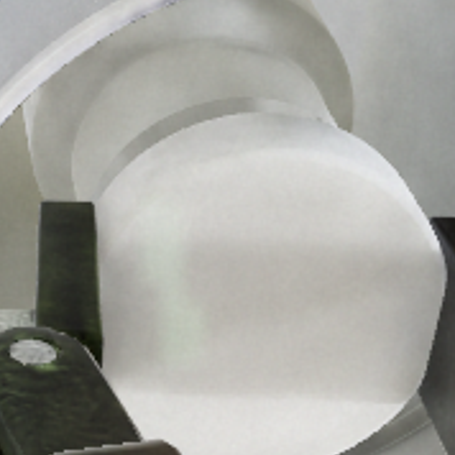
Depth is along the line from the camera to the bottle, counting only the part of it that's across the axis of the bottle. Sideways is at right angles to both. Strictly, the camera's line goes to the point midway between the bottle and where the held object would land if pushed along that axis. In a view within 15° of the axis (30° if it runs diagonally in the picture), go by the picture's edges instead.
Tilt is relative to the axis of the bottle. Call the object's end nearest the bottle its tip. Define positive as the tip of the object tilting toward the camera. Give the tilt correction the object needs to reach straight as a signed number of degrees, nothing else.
12
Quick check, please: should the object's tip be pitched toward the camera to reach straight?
Yes
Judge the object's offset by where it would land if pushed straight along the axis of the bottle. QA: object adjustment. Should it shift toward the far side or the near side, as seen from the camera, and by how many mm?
Far side, 2.9 mm
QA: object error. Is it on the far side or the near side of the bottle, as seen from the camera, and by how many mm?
Near side, 2.9 mm
